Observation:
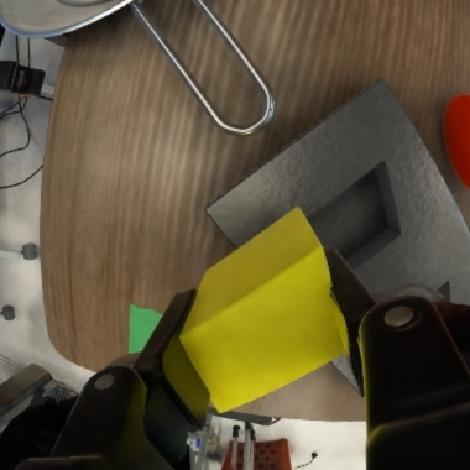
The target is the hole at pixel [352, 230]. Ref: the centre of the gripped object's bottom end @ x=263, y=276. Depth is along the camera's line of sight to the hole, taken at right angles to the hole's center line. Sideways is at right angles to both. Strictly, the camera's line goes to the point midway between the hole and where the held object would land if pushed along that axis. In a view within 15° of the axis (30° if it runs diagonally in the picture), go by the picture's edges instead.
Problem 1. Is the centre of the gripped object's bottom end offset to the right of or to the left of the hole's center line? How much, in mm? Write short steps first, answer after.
Leading end at x=263, y=276, hole at x=352, y=230
Gap along the axis ≈ 9.0 mm
Pushed straight in, it lands at x=263, y=266
Its miss has a component of 96.9 px to the left
Scale that way ≈ 2.7 px/mm
Offset = 96.9 / 2.7 = 35.9 mm
Answer: 35.9 mm left
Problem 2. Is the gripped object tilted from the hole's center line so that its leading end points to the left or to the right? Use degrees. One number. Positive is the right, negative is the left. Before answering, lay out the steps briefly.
Leading end at x=263, y=276
30 mm back along its center line: x=262, y=324
If it were straight, that would be at x=262, y=322
The difference has a component of 1.3 px to the left
At about 3.83 px/mm, that's 1.3 / 3.83 = 0.3 mm
Its rear end leans asin(0.3 / 30) = 1° that way, so its leading end points to the right
Answer: 1
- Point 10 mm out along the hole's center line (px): x=360, y=237
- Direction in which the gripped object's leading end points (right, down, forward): [0.03, -0.19, 0.98]
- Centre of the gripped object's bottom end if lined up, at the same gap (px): x=359, y=236
